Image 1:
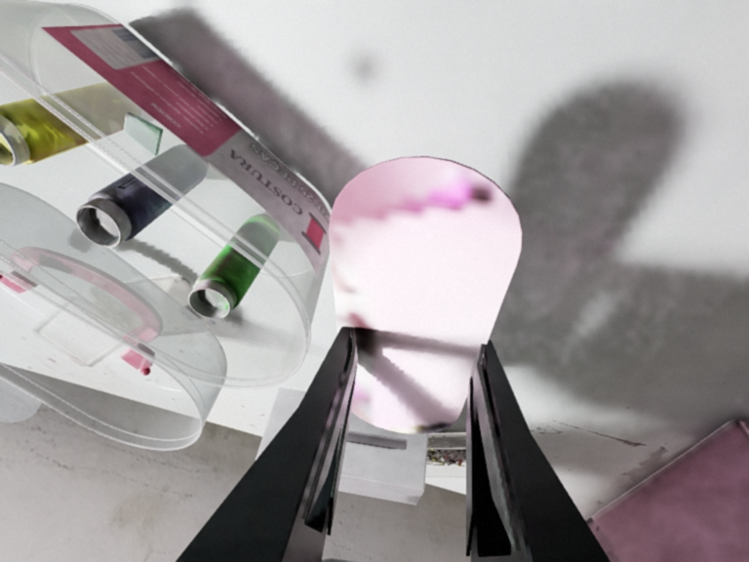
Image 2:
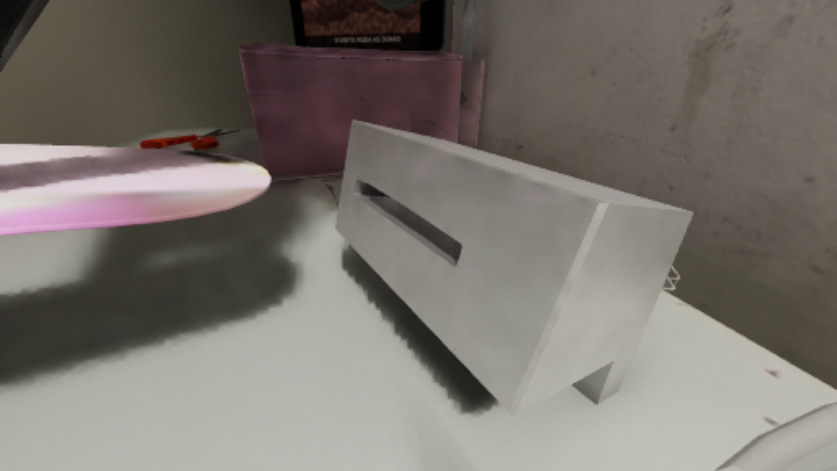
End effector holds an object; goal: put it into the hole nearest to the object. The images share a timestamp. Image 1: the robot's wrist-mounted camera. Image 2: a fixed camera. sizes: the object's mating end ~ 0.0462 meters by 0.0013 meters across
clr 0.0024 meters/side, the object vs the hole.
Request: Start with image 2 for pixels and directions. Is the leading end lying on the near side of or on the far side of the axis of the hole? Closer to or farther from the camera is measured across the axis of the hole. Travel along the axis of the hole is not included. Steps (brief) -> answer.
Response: Image 2: leading end at (268, 174), hole at (395, 212)
Image 1: leading end at (396, 431), hole at (356, 437)
Let g be the gap along the axis, d the offset away from image 2's camera, and s the offset downward in image 2
s ≈ -7.3 mm
In image 2 it looks 31.7 mm out along the axis: 0.84 g + 0.54 d + 0.03 s = 31.7
In image 1 it looks 17.9 mm across the axis (right is positive): 1.0 d - 0.05 s = 17.9
Solving: g = 26.7 mm, d = 17.5 mm
So: Far side
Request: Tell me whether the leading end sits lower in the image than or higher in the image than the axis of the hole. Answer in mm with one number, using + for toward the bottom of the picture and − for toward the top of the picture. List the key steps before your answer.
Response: Leading end at (268, 174), hole at (395, 212)
Gap along the axis ≈ 26.6 mm
Pushed straight in, it lands at (365, 183)
Its miss has a component of 26.4 px toward the top of the picture
Scale that way ≈ 3.63 px/mm
Offset = 26.4 / 3.63 = 7.3 mm
So: -7.3
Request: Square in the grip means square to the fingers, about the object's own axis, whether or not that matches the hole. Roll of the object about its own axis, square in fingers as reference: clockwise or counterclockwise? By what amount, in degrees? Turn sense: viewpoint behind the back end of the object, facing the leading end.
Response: Clockwise, 3°
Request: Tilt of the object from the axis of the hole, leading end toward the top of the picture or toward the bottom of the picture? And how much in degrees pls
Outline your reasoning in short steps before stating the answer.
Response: Leading end at (268, 174)
30 mm back along its center line: (102, 176)
If it were straight, that would be at (99, 158)
The difference has a component of 18.3 px toward the bottom of the picture
At about 5.26 px/mm, that's 18.3 / 5.26 = 3.5 mm
Its back end leans asin(3.5 / 30) = 7° that way, so its leading end points toward the top of the picture
So: Up, 7°
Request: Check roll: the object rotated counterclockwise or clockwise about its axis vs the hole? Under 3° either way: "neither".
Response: neither
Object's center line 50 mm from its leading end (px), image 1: (404, 369)
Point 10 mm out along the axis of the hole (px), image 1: (356, 431)
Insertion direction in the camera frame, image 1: [-0.02, 0.63, 0.78]
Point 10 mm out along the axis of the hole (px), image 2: (360, 210)
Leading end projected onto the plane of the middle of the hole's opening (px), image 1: (393, 448)
